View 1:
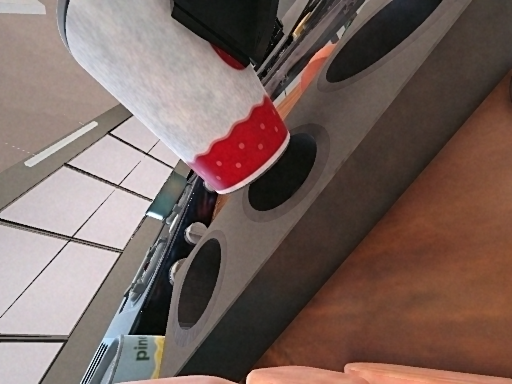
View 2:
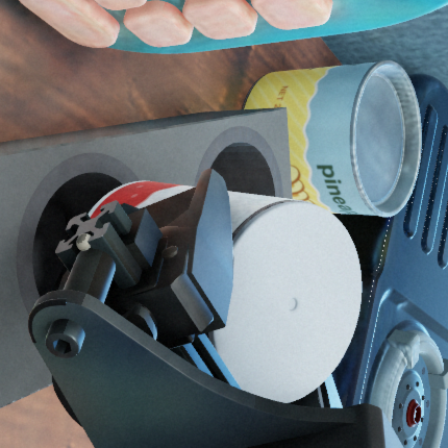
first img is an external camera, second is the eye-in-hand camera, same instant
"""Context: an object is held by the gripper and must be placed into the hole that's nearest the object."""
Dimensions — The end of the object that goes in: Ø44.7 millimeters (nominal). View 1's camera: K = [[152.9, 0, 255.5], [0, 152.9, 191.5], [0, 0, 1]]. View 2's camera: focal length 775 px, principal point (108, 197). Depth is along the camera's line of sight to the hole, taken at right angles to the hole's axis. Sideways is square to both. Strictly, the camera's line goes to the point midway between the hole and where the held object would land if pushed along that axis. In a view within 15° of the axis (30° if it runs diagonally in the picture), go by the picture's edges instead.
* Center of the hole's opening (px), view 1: (276, 170)
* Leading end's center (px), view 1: (250, 161)
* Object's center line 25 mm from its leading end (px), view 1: (214, 116)
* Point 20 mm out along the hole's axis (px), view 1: (246, 147)
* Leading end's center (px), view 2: (138, 258)
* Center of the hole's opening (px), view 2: (93, 251)
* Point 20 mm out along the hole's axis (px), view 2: (145, 257)
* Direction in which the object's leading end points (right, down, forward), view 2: [-0.53, -0.10, 0.85]
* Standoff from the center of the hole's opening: 13 mm
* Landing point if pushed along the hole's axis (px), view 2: (103, 254)
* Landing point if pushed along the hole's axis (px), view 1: (270, 176)
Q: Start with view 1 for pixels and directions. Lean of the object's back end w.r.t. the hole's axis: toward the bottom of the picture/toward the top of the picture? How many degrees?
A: Up, 14°
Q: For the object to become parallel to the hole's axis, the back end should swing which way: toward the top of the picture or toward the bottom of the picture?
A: Down
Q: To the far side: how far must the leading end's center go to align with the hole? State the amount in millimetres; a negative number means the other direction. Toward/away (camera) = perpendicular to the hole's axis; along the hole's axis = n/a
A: -2
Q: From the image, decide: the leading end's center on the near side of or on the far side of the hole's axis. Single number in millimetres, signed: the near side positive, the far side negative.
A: -2
